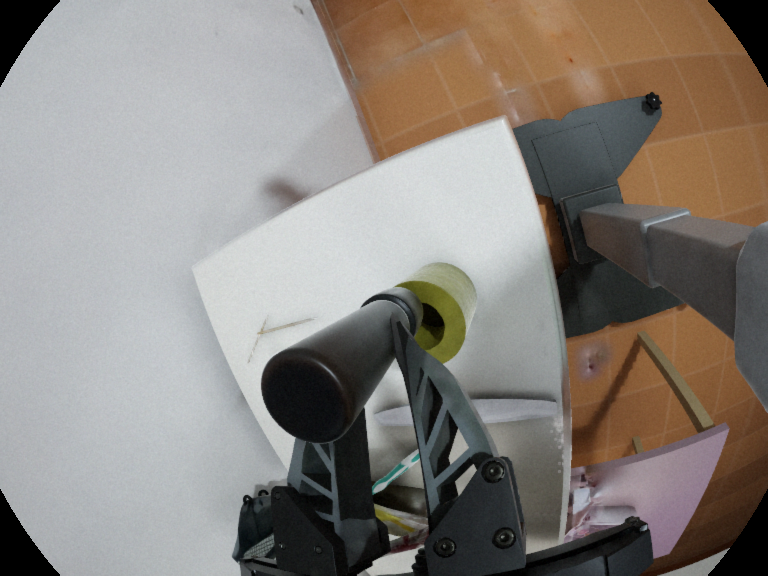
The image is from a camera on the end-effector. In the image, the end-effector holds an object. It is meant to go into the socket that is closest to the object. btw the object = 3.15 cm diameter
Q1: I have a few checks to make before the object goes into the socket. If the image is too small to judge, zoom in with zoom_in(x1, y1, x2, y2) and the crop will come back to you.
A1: zoom_in(230, 210, 450, 430)
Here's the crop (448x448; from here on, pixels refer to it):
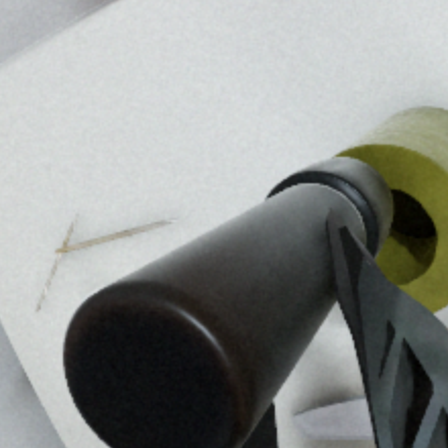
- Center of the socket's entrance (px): [384, 237]
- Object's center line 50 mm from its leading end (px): [299, 248]
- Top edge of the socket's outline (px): [387, 186]
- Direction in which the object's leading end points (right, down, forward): [0.24, -0.11, 0.96]
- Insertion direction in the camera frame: [0.40, -0.27, 0.88]
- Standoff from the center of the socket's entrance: 4.9 mm
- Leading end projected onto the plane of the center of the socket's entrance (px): [349, 201]
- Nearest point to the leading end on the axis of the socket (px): [379, 244]
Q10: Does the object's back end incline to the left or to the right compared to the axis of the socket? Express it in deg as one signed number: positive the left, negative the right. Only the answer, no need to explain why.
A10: -9.2
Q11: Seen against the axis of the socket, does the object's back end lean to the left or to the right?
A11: Right
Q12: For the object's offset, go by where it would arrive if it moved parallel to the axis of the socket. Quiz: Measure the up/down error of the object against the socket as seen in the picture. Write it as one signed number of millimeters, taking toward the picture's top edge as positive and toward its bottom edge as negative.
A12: +10.0 mm
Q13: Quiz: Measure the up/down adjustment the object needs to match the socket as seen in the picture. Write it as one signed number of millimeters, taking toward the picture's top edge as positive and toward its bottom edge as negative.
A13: -10.0 mm
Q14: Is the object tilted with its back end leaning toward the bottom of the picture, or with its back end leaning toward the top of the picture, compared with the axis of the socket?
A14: Up
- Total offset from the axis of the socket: 15.5 mm
